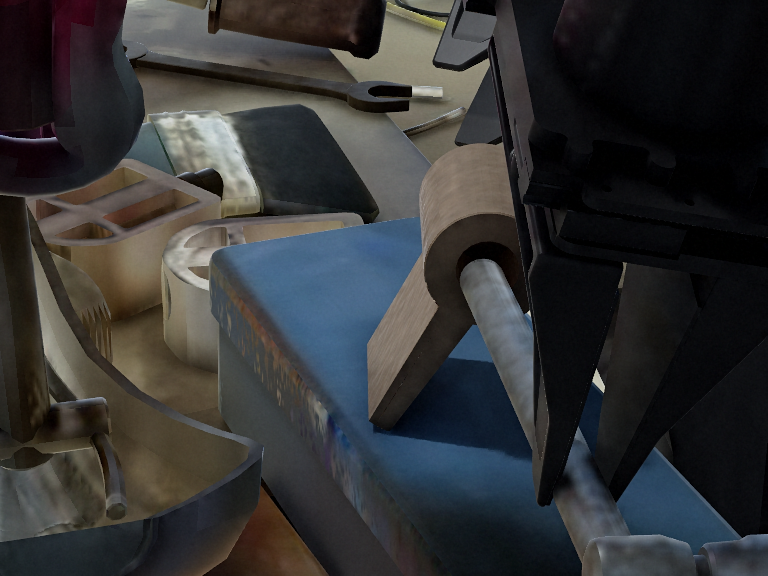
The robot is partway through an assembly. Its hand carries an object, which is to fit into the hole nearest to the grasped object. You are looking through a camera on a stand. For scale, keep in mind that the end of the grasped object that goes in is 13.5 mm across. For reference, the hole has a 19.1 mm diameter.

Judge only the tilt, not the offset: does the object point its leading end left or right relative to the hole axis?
left
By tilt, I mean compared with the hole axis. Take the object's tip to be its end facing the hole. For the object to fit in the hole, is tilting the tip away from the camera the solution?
No
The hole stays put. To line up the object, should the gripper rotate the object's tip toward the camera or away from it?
Rotate the tip 5° toward the camera.
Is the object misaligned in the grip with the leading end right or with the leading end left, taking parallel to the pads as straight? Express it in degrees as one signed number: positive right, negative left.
+1
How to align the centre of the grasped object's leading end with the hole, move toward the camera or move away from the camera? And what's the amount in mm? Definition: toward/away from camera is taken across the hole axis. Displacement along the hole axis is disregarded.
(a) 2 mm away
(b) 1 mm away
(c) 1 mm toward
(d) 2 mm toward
d
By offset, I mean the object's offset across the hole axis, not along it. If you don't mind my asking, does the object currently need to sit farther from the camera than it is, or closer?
closer
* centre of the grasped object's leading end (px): (481, 278)
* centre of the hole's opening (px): (487, 270)
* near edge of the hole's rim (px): (484, 241)
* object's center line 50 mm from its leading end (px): (509, 339)
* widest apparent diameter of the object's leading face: 45 px
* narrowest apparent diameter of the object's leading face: 41 px
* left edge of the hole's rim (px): (455, 273)
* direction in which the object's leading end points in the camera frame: [-0.13, -0.35, 0.93]
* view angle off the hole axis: 26 degrees
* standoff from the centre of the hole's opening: 2 mm
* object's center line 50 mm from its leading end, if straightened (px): (489, 356)
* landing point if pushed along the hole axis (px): (481, 276)
